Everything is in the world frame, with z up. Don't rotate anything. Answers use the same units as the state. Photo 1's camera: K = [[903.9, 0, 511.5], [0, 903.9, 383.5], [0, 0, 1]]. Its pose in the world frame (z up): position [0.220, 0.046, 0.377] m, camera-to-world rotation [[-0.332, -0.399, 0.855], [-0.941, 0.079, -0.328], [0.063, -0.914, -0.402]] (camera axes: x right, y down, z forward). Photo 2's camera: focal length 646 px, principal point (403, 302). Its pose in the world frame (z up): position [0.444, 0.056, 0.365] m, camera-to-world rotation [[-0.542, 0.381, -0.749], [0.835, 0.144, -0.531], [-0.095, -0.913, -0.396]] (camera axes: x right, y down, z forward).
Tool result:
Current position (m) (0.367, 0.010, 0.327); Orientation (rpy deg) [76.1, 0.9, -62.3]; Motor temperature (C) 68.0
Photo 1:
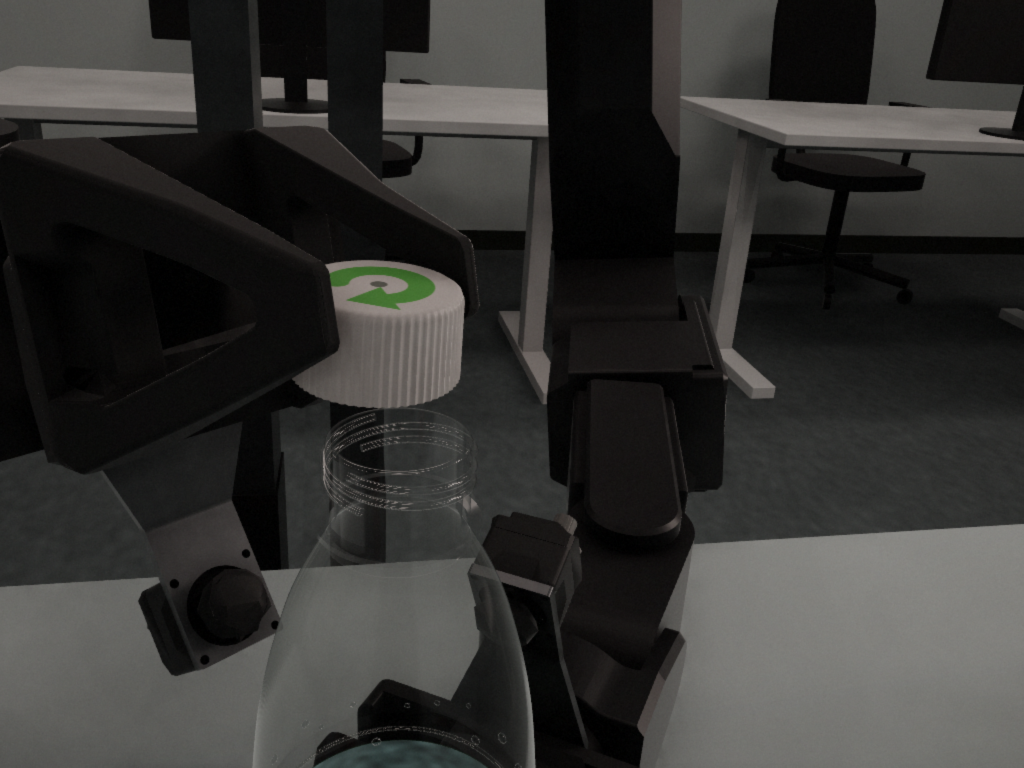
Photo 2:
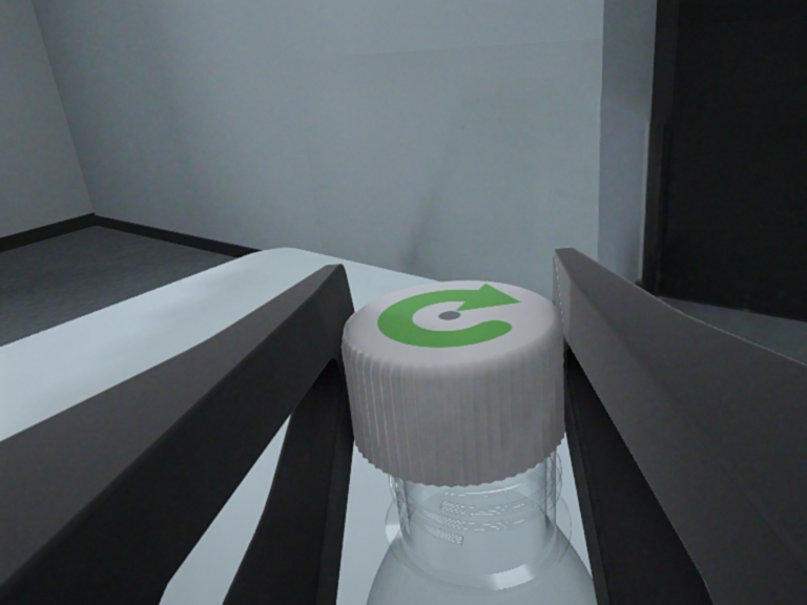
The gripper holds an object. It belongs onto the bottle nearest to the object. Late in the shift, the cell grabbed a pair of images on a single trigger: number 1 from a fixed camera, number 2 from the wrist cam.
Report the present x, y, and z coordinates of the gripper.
(0.367, 0.010, 0.327)
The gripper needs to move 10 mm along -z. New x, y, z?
(0.367, 0.010, 0.317)
